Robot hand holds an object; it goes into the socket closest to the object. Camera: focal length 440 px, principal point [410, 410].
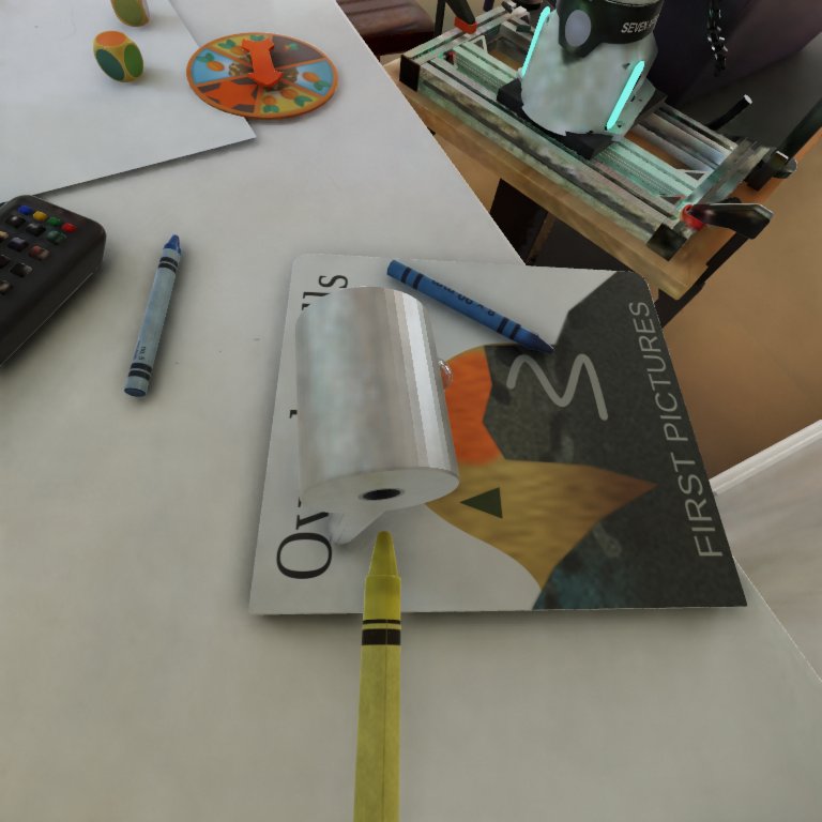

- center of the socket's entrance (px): [381, 494]
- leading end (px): [384, 531]
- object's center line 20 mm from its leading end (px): [381, 627]
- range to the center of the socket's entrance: 10.3 cm
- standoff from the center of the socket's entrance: 7.5 mm
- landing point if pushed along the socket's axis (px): [381, 499]
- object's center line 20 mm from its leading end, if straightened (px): [394, 626]
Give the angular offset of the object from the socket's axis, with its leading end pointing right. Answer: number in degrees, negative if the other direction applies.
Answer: 8
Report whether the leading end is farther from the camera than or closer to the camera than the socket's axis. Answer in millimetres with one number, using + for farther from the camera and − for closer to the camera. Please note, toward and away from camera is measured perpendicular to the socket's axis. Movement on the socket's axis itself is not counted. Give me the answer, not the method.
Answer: 4.3
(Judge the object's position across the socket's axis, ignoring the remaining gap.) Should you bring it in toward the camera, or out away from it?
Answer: In toward the camera
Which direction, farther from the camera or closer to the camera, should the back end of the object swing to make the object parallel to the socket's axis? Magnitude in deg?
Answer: 6° farther
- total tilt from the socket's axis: 10°
